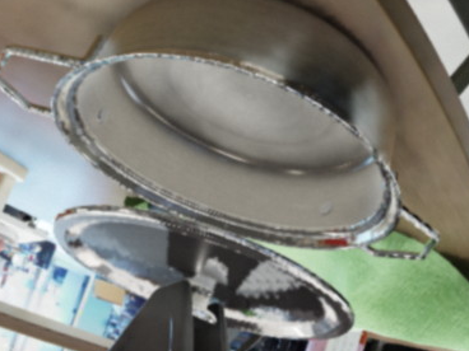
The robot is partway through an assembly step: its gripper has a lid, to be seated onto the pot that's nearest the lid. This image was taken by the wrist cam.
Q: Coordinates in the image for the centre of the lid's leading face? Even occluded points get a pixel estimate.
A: (200, 281)

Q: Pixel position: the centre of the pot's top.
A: (218, 178)

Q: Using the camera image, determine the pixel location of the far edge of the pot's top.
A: (204, 225)

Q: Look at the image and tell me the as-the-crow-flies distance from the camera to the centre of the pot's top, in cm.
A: 11.7 cm

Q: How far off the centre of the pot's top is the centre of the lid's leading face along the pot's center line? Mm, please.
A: 25 mm

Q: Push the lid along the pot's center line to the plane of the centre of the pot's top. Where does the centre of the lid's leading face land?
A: (225, 210)

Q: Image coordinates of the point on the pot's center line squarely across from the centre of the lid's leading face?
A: (187, 262)

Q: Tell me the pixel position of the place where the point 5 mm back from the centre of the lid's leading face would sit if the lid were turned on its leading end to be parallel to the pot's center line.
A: (194, 296)

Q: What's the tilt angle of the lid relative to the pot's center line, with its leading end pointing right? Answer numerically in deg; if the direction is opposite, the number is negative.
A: -1

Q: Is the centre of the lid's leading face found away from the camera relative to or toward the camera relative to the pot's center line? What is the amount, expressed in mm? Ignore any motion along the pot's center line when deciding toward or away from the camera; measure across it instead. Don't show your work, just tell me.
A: away, 24 mm

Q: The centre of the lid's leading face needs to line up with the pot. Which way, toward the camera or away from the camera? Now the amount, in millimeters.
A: toward, 24 mm

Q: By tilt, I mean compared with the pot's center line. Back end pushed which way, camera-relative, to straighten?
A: Away from the camera.

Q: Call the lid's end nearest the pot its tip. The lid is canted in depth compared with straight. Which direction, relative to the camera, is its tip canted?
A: Away from the camera

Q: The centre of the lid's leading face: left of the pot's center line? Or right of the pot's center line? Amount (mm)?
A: right, 5 mm

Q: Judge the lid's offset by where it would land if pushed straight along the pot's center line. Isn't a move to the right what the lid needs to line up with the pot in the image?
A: No
